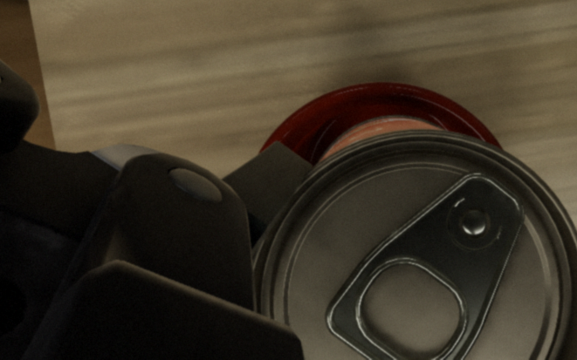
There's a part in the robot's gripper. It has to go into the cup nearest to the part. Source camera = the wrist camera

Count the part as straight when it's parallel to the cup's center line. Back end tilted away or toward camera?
toward
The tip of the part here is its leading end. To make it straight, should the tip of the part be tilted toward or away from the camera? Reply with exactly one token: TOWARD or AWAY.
TOWARD
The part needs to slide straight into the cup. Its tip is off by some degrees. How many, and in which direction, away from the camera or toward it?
4 degrees, away from the camera.
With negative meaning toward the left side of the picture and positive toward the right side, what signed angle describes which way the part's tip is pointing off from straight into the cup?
-3°
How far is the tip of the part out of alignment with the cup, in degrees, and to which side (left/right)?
3 degrees, left
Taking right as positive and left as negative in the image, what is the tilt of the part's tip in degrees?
-3°
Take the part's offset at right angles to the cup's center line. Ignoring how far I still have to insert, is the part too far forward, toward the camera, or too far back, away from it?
It's too far forward.
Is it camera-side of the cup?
Yes.
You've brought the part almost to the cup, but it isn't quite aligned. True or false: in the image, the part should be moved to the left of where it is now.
True
